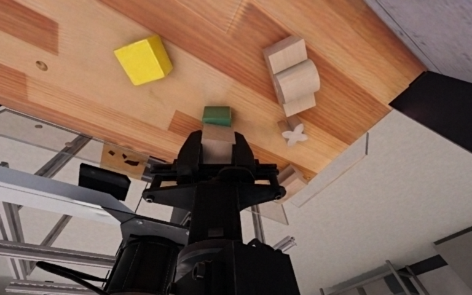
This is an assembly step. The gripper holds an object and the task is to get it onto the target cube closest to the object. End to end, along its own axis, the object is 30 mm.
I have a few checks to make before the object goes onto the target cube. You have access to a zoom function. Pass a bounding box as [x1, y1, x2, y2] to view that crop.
[160, 90, 260, 190]
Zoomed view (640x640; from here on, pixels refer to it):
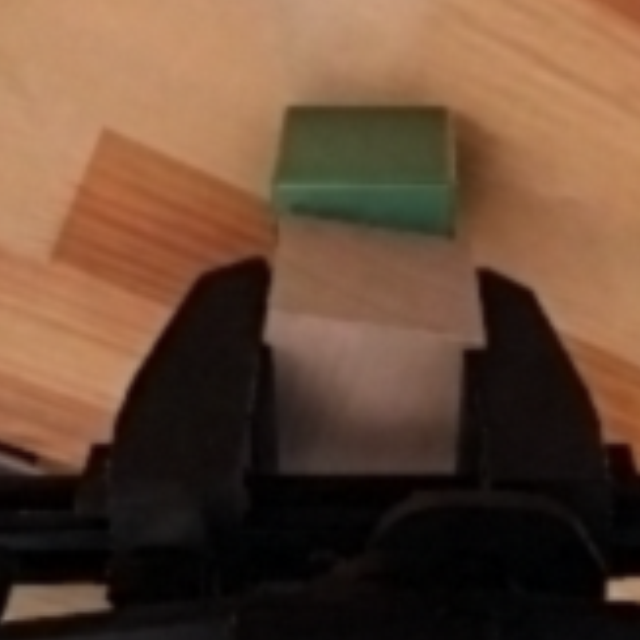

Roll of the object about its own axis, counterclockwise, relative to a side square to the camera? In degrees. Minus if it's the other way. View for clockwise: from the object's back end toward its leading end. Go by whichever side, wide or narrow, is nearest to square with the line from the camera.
-8

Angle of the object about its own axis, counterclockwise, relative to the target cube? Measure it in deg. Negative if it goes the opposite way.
-10

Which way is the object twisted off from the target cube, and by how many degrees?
Clockwise, 10°

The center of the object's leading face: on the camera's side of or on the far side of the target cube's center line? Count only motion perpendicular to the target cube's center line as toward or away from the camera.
Far side

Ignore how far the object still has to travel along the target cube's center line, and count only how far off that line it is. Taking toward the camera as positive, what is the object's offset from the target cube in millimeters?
-6.2 mm

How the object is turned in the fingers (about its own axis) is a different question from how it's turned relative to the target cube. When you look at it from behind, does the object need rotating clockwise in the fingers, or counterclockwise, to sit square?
counterclockwise

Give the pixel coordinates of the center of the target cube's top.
[365, 261]

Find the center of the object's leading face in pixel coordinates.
[364, 303]

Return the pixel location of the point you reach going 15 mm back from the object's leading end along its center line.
[363, 355]

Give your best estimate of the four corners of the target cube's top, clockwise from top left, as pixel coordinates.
[268, 180], [456, 180], [453, 335], [282, 336]

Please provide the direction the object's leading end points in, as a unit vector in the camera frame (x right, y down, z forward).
[-0.08, -0.57, 0.82]

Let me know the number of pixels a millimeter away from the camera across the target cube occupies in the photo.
5.3

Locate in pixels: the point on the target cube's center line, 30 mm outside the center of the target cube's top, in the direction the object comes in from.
[360, 375]

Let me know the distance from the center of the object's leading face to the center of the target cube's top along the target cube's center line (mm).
2.8

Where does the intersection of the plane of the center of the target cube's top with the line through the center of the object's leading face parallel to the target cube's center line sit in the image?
[365, 293]
